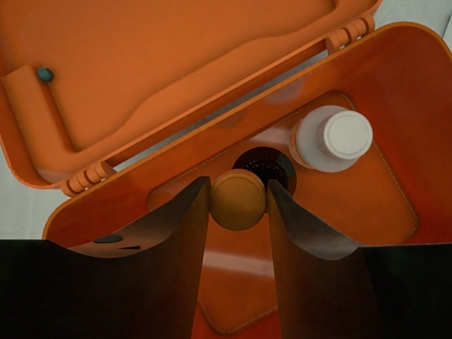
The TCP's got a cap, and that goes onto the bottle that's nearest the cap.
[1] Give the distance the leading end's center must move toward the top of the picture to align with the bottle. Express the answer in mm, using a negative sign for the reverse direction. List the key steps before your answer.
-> Leading end at x=238, y=196, bottle at x=264, y=184
Gap along the axis ≈ 11.7 mm
Pushed straight on, it lands at x=239, y=193
Its miss has a component of 9.1 px toward the bottom of the picture
Scale that way ≈ 1.79 px/mm
Offset = 9.1 / 1.79 = 5.1 mm
Final answer: 5.1
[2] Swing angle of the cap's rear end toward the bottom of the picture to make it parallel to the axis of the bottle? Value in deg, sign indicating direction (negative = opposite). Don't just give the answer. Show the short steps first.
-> Leading end at x=238, y=196
10 mm back along its center line: x=237, y=199
If it were straight, that would be at x=237, y=199
The difference has a component of 0.2 px toward the bottom of the picture
At about 2.05 px/mm, that's 0.2 / 2.05 = 0.1 mm
Its rear end leans asin(0.1 / 10) = 1° that way, so its leading end points toward the top of the picture
Final answer: -1
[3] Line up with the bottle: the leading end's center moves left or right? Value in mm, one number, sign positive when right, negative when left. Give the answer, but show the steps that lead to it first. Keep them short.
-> Leading end at x=238, y=196, bottle at x=264, y=184
Gap along the axis ≈ 11.7 mm
Pushed straight on, it lands at x=239, y=193
Its miss has a component of 25.3 px left
Scale that way ≈ 1.78 px/mm
Offset = 25.3 / 1.78 = 14.2 mm
Final answer: 14.2
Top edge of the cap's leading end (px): x=238, y=168
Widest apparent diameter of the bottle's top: 43 px
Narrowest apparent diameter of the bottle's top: 42 px
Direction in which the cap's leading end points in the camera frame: [0.01, 0.01, 1.00]
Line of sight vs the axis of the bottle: 6 deg
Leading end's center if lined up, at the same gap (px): x=265, y=187
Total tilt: 1 deg
